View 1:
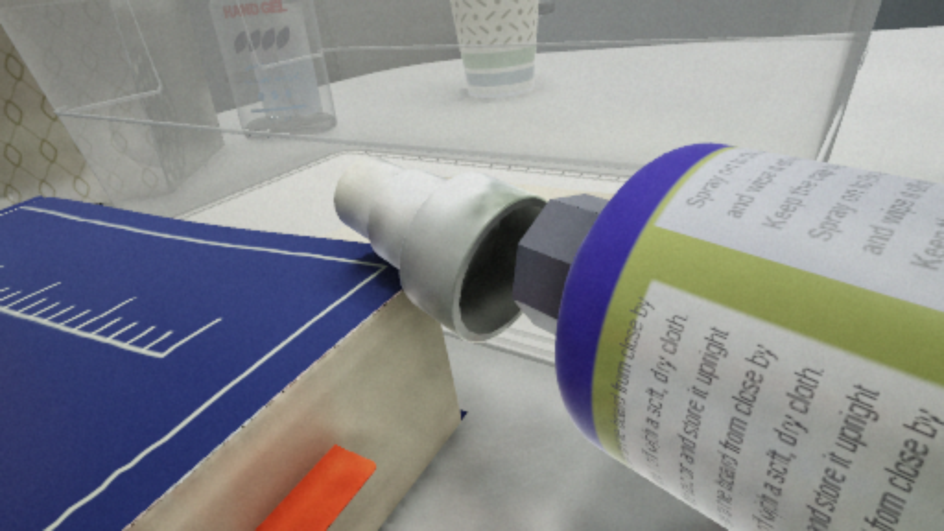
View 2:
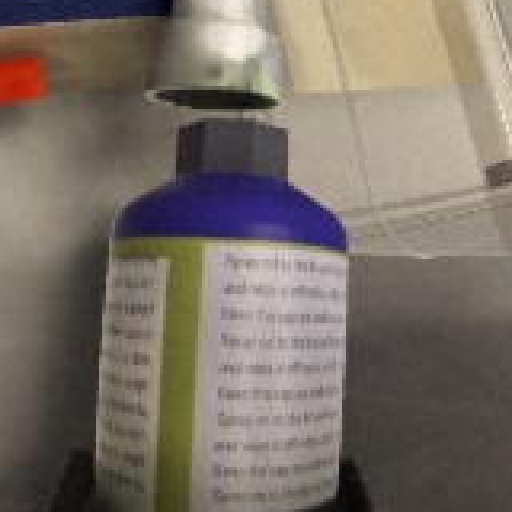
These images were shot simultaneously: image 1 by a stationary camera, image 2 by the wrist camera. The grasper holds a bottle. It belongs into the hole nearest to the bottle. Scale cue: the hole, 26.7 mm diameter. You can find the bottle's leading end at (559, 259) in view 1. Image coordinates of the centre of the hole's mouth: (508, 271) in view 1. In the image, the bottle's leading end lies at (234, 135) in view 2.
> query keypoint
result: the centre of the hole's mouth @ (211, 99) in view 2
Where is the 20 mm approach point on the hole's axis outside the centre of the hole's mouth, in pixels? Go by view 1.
(596, 320)

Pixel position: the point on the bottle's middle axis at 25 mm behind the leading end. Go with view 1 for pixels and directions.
(684, 307)

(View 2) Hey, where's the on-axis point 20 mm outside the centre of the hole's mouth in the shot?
(205, 187)

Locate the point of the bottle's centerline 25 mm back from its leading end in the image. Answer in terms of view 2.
(229, 247)

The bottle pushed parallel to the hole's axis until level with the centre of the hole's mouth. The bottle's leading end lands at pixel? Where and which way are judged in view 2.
(237, 99)

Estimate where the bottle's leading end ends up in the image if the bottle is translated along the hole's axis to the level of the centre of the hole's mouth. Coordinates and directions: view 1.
(524, 241)

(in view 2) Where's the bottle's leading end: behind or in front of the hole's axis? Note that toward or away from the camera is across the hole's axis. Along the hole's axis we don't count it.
In front

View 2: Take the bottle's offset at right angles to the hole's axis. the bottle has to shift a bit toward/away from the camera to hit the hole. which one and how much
away, 3 mm

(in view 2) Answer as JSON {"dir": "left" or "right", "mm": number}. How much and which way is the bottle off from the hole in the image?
{"dir": "right", "mm": 6}

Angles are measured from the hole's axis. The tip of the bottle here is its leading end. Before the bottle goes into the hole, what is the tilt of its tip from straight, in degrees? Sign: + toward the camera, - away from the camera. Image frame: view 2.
-9.9°

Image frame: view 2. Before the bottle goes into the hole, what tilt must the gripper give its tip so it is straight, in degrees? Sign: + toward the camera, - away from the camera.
+9.9°

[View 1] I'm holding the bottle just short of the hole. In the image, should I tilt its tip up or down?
Up

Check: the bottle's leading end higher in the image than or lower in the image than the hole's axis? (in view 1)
Higher

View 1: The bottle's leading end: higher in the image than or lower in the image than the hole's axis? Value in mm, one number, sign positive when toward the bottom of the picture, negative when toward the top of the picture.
-6
